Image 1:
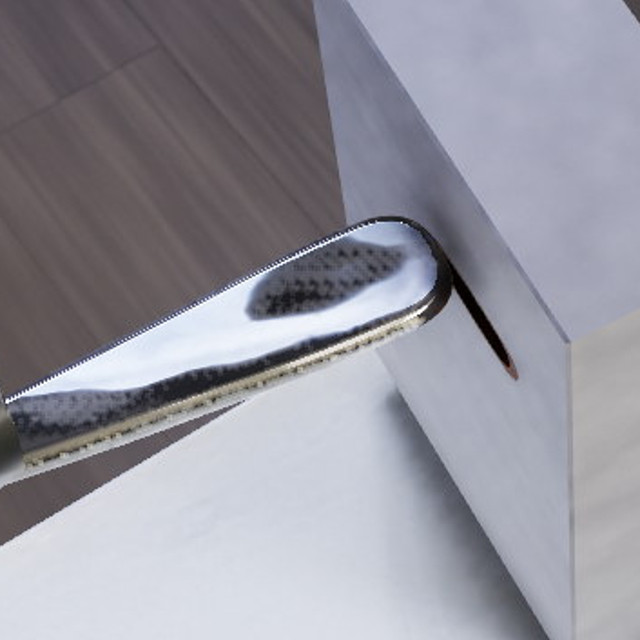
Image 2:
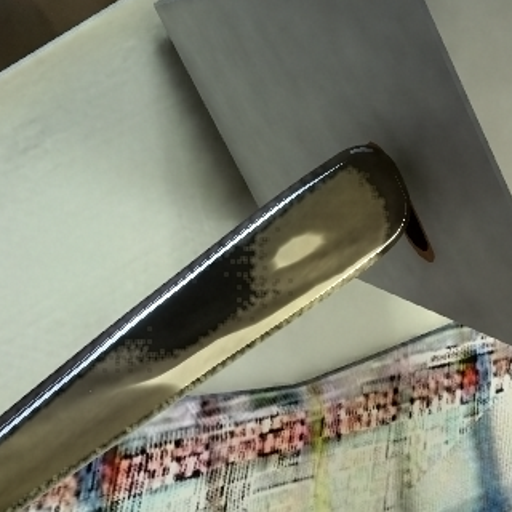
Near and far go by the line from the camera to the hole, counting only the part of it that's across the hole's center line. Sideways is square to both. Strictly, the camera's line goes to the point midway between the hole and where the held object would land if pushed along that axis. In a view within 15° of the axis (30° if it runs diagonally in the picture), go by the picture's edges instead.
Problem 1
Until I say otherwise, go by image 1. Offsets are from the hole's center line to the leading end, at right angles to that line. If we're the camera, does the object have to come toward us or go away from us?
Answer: away from us
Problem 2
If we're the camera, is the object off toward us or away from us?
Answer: toward us
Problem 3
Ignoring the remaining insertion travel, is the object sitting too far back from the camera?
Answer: No.
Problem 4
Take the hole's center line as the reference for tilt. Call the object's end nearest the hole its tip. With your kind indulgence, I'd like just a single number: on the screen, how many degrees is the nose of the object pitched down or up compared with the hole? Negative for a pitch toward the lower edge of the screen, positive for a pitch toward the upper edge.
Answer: -2°
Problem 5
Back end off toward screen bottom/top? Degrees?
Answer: Toward screen top, 2°
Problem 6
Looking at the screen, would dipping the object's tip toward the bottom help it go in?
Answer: No
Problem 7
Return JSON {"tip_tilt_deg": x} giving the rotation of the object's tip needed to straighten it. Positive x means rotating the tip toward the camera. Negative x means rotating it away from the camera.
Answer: {"tip_tilt_deg": 2}
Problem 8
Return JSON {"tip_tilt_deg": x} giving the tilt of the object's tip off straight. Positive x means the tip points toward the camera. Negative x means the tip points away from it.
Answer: {"tip_tilt_deg": -2}
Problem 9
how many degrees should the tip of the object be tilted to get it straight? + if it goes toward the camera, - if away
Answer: +2°
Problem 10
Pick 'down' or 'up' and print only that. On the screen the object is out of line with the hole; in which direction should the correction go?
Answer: down
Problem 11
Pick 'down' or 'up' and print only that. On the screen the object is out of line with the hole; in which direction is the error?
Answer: up
